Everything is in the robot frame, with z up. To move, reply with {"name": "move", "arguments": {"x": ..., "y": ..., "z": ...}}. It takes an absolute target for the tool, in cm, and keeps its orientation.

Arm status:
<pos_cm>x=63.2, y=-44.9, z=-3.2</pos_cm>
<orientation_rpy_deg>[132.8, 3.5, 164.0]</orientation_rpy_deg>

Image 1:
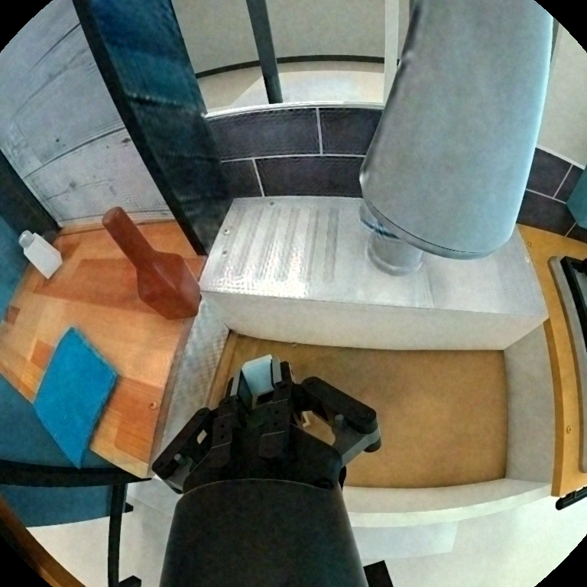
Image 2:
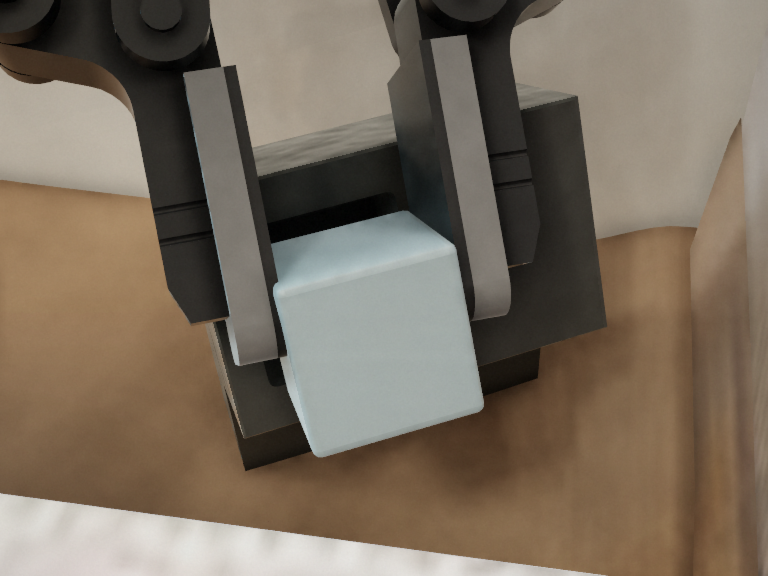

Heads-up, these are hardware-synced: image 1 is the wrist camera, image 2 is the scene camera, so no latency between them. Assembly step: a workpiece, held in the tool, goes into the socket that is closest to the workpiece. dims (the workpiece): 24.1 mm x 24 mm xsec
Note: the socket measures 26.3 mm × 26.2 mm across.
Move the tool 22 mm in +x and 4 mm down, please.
{"name": "move", "arguments": {"x": 65.4, "y": -44.9, "z": -3.6}}
